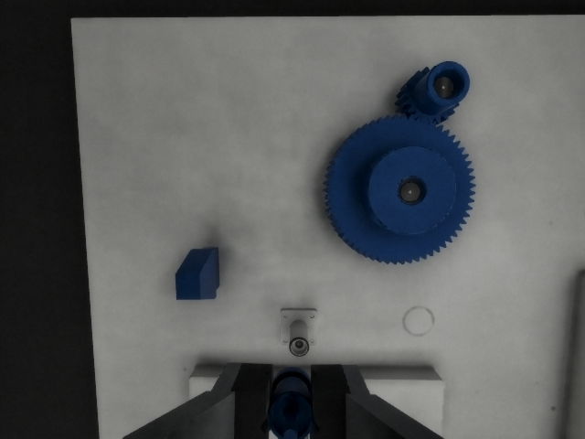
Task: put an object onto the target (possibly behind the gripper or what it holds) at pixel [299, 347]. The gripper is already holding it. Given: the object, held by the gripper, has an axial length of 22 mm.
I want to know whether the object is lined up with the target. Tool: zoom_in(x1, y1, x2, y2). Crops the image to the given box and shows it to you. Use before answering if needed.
zoom_in(210, 259, 390, 439)
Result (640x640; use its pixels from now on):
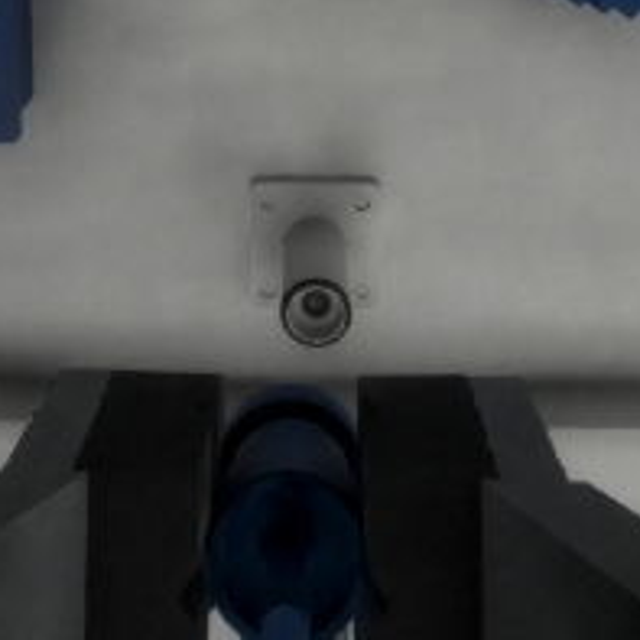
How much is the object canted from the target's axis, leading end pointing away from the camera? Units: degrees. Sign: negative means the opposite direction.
13
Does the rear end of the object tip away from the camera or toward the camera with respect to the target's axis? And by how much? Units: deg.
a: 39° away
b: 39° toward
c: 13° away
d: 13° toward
d
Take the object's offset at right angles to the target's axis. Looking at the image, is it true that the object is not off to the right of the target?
Yes
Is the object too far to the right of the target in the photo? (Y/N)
N
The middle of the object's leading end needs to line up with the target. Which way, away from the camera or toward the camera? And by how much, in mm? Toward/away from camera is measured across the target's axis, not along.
Toward, 4 mm
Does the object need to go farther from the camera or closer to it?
Closer to the camera, by 4 mm.
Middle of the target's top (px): (316, 315)
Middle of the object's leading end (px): (290, 460)
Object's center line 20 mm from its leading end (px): (284, 605)
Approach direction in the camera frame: [0.01, -0.09, 1.00]
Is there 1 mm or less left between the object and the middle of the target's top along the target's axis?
No
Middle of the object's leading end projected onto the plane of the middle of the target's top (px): (293, 347)
